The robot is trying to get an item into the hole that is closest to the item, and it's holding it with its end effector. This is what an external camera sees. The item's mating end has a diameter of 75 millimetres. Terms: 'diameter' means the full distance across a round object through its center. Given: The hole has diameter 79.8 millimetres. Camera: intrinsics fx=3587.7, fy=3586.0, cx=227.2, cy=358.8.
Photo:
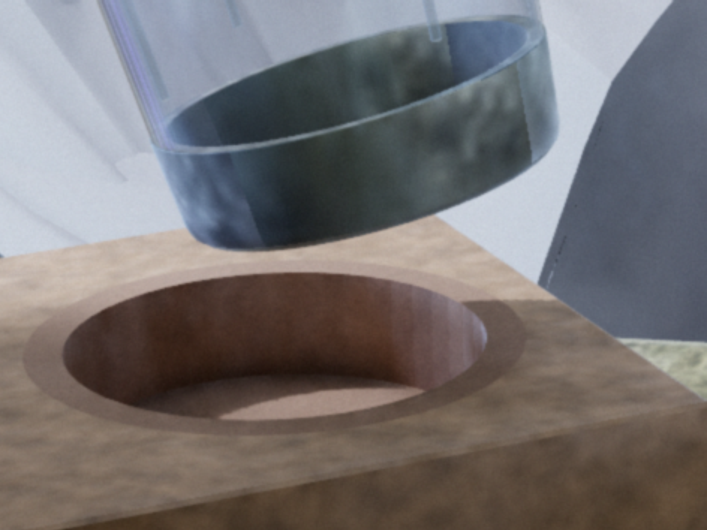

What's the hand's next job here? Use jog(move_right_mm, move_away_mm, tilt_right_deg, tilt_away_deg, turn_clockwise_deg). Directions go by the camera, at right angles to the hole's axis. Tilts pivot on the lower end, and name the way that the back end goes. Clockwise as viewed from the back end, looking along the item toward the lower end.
jog(-20.1, 3.3, 13, -4, 0)
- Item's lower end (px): (376, 188)
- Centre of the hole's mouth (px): (274, 342)
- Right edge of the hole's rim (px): (486, 333)
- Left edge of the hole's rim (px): (62, 350)
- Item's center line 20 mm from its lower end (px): (347, 85)
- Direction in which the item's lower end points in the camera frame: [0.27, 0.92, 0.27]
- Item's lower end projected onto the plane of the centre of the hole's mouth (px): (381, 343)
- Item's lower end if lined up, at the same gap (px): (266, 187)
